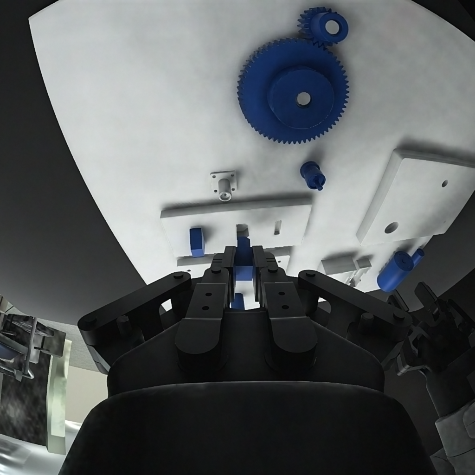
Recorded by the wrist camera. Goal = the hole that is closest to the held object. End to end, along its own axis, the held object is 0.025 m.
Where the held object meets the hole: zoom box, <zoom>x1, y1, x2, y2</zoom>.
<zoom>190, 190, 300, 300</zoom>
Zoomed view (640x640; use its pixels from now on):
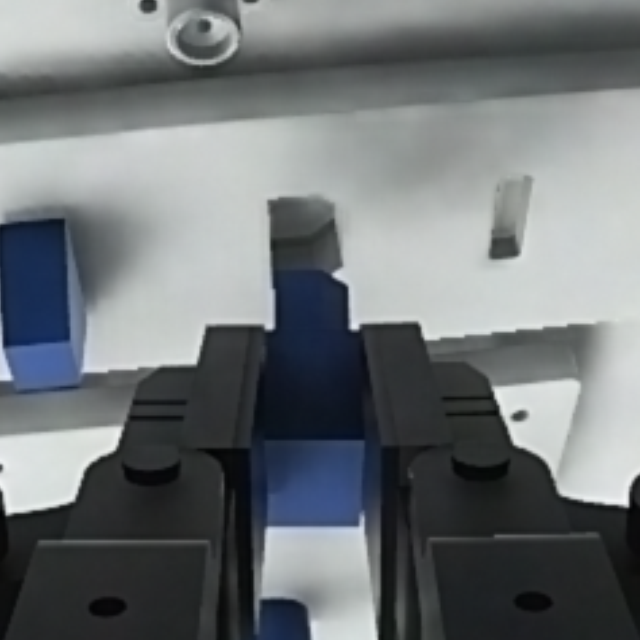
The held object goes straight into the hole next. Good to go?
No. Swing the held object's tail end 6.1 degrees right, pivoting on its leading end. Move the held object 1.0 mm right and 5.2 mm away from the camera. Then slide it straight in.
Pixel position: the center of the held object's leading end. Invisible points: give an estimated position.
(310, 312)
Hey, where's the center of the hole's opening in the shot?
(307, 243)
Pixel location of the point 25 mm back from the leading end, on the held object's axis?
(313, 483)
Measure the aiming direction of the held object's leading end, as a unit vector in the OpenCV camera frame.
[0.00, -0.79, 0.62]
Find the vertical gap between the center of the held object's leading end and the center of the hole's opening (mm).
16.2 mm
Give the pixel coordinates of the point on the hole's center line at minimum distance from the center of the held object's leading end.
(321, 335)
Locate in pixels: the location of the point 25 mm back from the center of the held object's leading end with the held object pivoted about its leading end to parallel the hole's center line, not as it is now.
(335, 479)
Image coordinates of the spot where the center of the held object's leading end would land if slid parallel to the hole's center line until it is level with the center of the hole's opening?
(296, 219)
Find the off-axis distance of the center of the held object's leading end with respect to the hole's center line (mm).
5.3 mm
